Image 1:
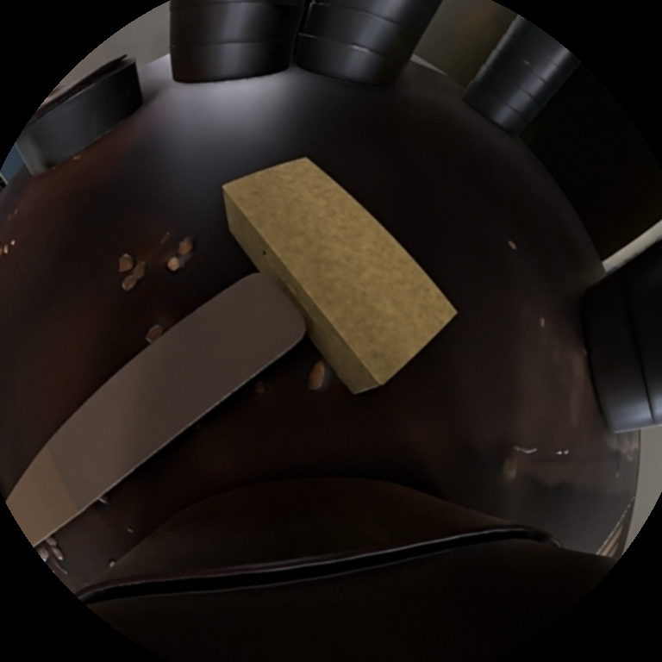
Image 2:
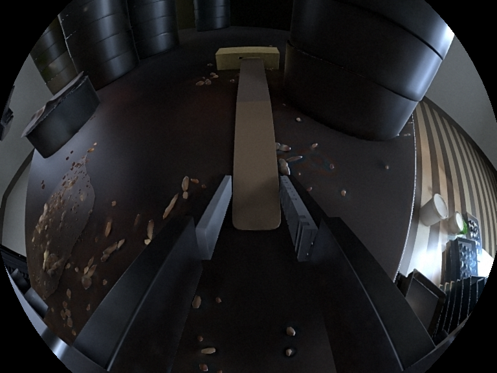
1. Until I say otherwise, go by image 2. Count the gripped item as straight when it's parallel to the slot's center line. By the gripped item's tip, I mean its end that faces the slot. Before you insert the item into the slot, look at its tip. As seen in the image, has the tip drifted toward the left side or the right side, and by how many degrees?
The left side, 2 degrees
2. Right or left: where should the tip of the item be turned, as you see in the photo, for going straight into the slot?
right
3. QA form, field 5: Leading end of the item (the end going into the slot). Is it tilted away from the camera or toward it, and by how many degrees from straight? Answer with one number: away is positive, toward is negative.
-4°
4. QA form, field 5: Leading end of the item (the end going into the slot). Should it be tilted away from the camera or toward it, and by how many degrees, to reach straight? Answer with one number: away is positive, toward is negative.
4°
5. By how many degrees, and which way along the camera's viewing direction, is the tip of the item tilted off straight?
4° toward the camera
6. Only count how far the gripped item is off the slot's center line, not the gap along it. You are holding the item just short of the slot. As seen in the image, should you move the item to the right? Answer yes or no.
No
